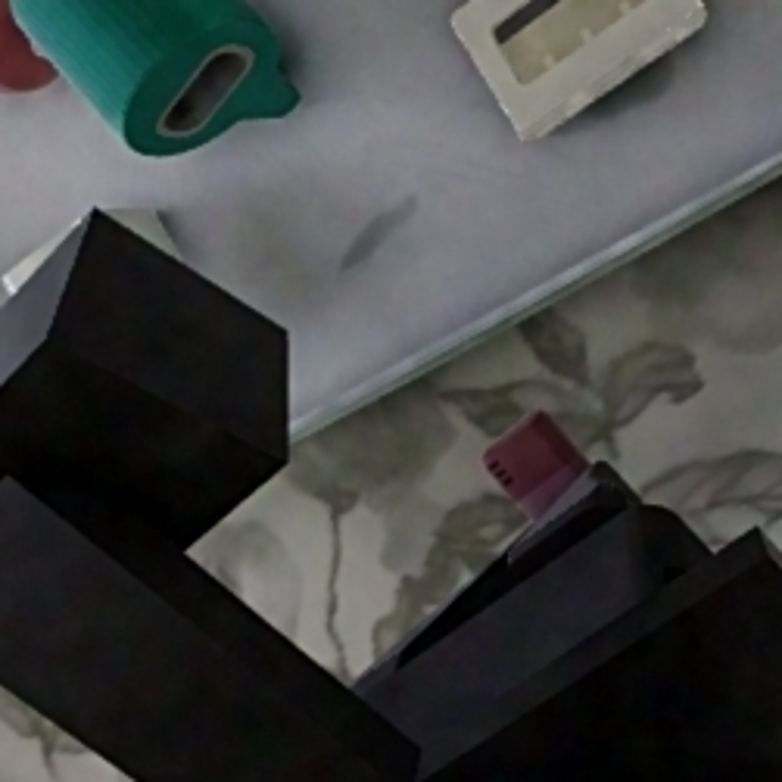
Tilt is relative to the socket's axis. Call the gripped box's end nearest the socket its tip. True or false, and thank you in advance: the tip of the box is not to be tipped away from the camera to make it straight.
False

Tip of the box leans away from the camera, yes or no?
No

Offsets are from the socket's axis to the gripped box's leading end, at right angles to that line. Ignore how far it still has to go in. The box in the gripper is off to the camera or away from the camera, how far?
Away from the camera, 11.3 mm.

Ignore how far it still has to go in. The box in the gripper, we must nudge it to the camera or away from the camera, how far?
To the camera, 11.3 mm.

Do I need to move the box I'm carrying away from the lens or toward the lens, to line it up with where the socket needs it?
I need to move it toward the lens.
